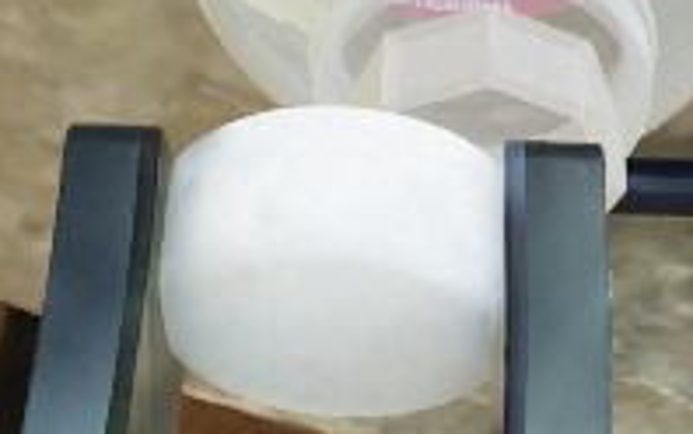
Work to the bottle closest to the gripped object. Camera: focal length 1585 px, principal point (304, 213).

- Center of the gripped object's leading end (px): (341, 213)
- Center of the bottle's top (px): (479, 181)
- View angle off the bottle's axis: 44°
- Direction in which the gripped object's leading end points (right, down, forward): [0.08, -0.83, 0.55]
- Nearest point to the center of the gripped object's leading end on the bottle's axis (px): (480, 211)
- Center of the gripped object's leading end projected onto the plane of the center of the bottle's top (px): (344, 184)
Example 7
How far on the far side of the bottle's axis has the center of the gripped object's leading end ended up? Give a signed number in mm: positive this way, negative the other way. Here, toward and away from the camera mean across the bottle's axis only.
0.9
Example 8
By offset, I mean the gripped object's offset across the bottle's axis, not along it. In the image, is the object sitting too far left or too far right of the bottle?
Left
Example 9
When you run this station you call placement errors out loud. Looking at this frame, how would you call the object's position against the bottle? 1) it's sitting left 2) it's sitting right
1
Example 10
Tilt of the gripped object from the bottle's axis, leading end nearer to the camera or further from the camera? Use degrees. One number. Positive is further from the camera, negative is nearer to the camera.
-11
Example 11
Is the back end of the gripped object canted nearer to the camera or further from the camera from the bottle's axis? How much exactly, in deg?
11° further
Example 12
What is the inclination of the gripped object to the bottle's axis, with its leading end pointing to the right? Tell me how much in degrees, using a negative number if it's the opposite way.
0
